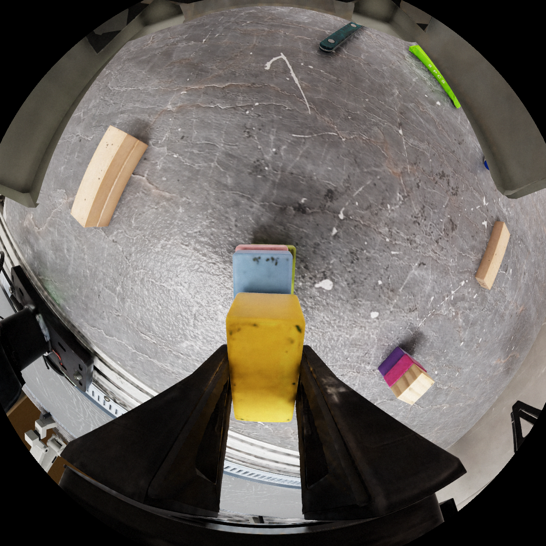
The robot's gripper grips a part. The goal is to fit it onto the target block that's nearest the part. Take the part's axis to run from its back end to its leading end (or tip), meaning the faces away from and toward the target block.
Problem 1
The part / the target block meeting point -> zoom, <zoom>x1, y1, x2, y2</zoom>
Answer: <zoom>130, 180, 380, 430</zoom>
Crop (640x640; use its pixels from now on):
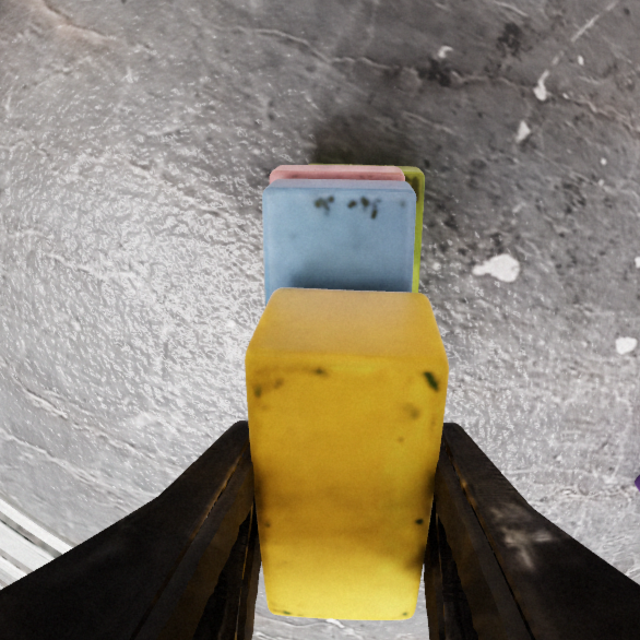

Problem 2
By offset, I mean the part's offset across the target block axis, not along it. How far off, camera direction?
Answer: 16.4 mm too far from the camera.

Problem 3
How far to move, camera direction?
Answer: 16.4 mm toward the camera.

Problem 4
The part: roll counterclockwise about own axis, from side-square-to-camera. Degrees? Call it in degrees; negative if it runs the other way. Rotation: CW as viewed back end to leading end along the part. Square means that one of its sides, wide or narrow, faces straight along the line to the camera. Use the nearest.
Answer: 1

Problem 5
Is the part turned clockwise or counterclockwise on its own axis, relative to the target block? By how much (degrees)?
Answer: clockwise, 1°

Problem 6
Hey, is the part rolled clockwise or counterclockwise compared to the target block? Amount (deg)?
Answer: clockwise, 1°
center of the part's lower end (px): (346, 421)
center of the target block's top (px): (337, 342)
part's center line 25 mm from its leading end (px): (343, 502)
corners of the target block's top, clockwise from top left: (260, 186), (418, 190), (402, 465), (272, 462)
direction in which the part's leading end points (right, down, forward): [-0.01, -0.23, 0.97]

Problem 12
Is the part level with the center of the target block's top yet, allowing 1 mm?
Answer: no
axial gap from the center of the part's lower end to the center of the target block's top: 3.4 mm
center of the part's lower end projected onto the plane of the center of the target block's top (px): (347, 413)
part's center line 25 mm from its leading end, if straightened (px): (343, 502)
